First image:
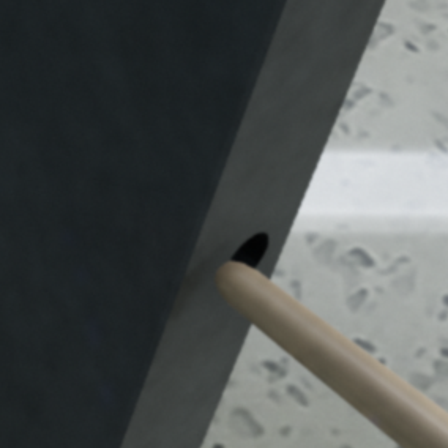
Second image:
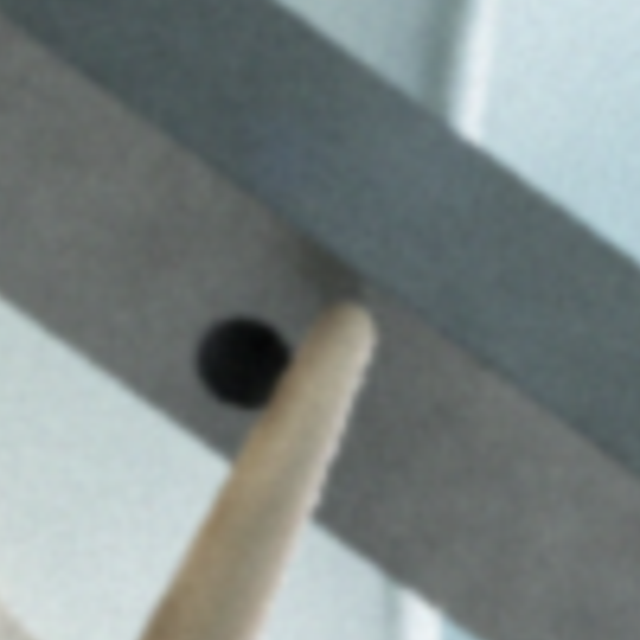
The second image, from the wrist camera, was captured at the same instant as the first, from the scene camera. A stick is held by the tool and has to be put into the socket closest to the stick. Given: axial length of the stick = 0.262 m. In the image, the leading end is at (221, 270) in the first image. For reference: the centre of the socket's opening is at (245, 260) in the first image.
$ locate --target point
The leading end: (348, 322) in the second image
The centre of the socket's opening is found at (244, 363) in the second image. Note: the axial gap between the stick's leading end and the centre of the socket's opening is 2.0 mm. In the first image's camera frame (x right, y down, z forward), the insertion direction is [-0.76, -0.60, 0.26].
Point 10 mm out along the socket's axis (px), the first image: (329, 328)
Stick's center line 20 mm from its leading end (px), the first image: (396, 407)
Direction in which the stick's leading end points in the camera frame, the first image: [-0.74, -0.55, 0.39]
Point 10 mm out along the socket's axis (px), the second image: (195, 414)
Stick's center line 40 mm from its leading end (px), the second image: (247, 541)
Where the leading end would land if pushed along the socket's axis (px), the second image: (357, 312)
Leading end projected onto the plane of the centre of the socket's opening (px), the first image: (204, 256)
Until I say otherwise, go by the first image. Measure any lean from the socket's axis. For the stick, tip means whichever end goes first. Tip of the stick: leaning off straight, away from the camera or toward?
Away
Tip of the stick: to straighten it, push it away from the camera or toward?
Toward
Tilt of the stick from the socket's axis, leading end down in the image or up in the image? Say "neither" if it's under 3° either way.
neither
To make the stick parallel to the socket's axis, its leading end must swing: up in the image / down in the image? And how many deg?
Up, 1°
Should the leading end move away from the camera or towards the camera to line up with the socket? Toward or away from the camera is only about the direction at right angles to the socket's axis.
Away
